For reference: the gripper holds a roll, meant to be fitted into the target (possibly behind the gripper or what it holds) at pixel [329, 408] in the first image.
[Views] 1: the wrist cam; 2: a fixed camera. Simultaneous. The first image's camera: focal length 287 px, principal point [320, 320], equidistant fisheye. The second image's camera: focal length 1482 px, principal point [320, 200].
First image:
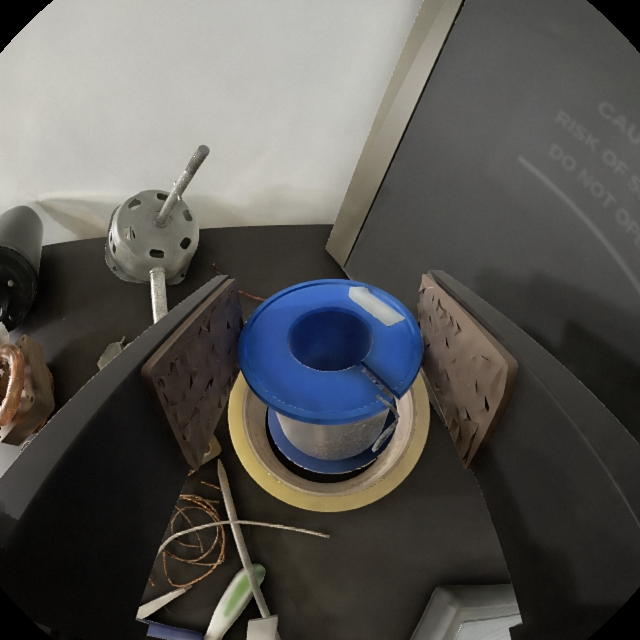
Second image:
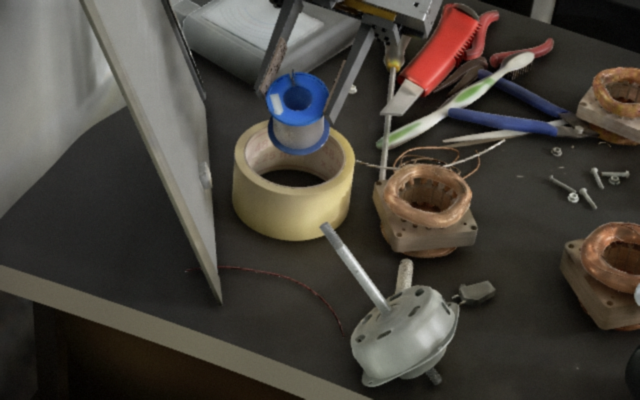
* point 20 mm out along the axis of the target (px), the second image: [296, 135]
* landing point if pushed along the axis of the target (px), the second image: [296, 151]
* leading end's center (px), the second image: [298, 129]
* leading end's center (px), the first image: [332, 412]
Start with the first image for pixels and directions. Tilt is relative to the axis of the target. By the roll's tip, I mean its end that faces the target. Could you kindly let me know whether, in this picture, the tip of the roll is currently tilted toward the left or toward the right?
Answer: The tip is tilted toward the right.
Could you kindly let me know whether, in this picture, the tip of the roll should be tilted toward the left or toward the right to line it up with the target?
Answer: The tip should be tilted toward the left.
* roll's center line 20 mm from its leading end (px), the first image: [331, 384]
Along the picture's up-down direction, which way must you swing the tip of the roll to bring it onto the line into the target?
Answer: Upward
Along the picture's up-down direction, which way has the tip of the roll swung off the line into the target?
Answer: Downward
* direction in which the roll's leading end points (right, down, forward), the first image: [0.05, 0.71, 0.70]
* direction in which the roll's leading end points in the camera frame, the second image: [0.00, 0.50, 0.86]
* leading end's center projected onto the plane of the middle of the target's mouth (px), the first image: [331, 419]
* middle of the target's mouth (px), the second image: [294, 154]
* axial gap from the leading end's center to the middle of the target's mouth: 22.6 mm
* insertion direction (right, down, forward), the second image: [-0.09, 0.75, 0.66]
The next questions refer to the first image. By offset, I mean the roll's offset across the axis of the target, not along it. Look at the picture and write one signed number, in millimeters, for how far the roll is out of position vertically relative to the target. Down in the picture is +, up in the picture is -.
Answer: +5.1 mm
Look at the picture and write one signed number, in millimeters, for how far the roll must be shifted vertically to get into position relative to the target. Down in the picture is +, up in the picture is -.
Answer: -5.1 mm
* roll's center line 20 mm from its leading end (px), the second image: [298, 115]
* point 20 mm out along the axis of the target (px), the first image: [330, 400]
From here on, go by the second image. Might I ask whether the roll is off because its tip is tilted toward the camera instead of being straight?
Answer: No
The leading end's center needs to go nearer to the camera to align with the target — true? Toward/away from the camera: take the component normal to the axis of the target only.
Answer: yes
